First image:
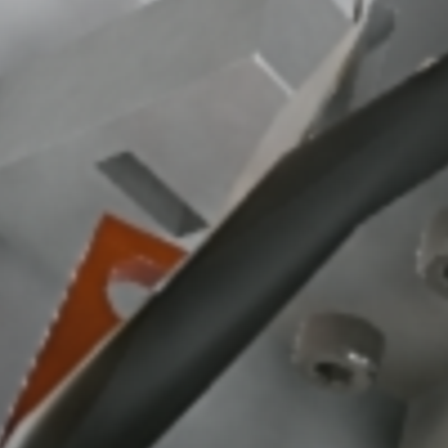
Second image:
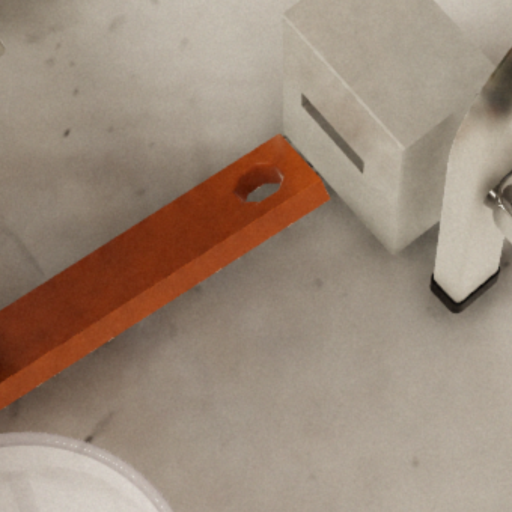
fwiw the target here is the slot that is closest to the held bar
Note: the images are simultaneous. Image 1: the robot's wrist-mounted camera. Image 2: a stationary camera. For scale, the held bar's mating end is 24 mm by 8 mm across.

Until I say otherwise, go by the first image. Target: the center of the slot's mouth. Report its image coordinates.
(153, 196)
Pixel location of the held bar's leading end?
(157, 250)
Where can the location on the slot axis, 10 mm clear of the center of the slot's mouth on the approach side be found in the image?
(142, 237)
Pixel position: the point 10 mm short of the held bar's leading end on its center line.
(141, 290)
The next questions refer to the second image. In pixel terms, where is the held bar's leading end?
(305, 165)
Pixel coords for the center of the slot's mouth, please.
(332, 133)
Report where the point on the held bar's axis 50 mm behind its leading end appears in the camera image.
(142, 269)
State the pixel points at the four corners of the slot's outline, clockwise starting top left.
(301, 92), (364, 162), (363, 174), (301, 105)
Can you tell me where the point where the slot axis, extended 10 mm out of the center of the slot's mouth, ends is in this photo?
(302, 156)
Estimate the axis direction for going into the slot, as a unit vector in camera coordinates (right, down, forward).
[0.78, -0.60, 0.16]
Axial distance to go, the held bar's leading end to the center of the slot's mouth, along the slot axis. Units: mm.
11.6 mm
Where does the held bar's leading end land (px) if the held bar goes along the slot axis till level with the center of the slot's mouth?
(339, 139)
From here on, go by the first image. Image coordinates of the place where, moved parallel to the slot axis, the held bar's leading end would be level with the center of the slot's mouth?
(169, 202)
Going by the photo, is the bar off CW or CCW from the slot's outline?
It's off 31° CCW.
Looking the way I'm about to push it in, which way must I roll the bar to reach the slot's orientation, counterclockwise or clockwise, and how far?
Clockwise, 31°.
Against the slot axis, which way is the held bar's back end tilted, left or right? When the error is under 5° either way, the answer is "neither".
Left
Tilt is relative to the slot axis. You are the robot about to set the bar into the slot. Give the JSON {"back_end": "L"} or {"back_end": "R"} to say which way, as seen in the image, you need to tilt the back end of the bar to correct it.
{"back_end": "R"}
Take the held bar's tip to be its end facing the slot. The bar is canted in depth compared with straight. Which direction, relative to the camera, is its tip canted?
Away from the camera
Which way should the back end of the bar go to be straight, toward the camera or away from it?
Away from the camera, by 2°.
